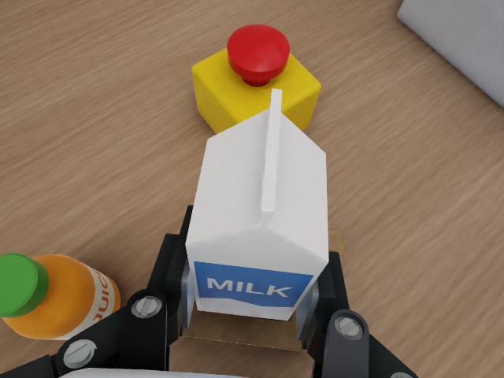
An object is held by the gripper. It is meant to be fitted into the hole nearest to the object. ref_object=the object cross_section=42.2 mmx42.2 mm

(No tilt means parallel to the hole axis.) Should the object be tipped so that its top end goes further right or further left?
left

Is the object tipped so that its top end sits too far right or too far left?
right

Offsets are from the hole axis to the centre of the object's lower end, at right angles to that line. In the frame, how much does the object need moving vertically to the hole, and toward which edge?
2 mm, toward the top edge

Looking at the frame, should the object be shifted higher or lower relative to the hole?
Higher

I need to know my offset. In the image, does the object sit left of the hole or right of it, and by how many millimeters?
Left of it, 5 mm

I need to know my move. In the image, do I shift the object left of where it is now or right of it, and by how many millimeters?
Right of it, 5 mm

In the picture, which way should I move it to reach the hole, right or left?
right

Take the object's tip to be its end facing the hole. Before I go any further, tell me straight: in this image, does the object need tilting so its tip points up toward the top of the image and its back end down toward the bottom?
Yes
